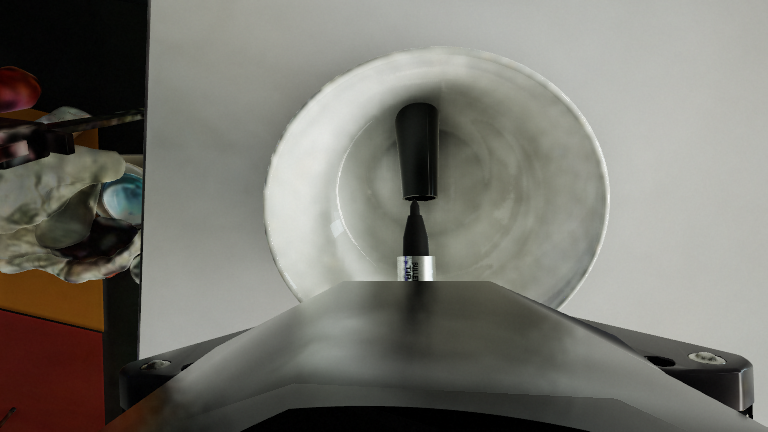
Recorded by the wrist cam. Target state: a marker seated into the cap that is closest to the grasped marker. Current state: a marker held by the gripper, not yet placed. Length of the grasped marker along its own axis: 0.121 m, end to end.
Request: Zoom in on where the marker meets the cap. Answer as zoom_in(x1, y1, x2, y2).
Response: zoom_in(350, 180, 450, 280)
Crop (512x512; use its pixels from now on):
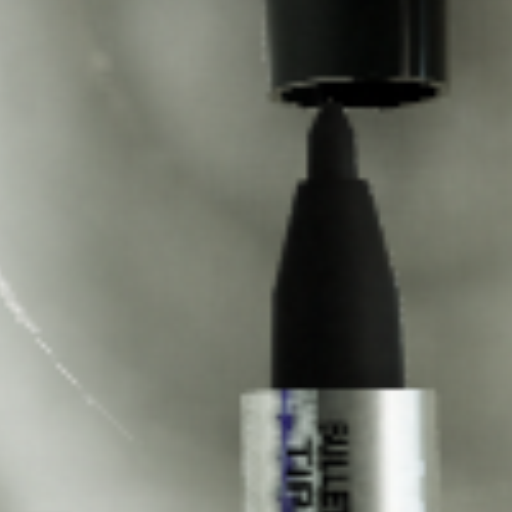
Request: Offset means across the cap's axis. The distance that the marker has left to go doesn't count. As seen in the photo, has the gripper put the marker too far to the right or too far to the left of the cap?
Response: It has put it too far to the left.
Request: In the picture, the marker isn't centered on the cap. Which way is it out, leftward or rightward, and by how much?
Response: Leftward, 2.3 mm
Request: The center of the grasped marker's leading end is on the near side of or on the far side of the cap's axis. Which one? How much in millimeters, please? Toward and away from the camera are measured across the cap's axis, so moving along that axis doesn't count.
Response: Can't tell exactly from this view: somewhere between 15.0 mm to the near side and 5.0 mm to the near side. I'd look again from closer, or from another side.
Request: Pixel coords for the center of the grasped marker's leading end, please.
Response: (330, 100)
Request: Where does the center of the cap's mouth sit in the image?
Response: (359, 94)
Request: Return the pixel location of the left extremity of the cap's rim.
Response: (279, 96)
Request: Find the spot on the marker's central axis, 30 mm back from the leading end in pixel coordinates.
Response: (340, 471)
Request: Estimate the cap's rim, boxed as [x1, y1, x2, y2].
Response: [280, 78, 438, 108]
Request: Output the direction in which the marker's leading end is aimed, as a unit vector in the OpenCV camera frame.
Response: [-0.02, -0.99, 0.14]
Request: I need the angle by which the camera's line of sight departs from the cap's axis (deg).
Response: 79 deg
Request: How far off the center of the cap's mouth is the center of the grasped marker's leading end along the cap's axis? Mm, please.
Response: 1.7 mm
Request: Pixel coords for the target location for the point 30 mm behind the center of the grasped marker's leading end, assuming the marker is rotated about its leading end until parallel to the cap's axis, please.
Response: (341, 471)
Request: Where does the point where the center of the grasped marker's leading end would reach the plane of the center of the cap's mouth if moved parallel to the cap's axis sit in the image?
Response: (330, 80)
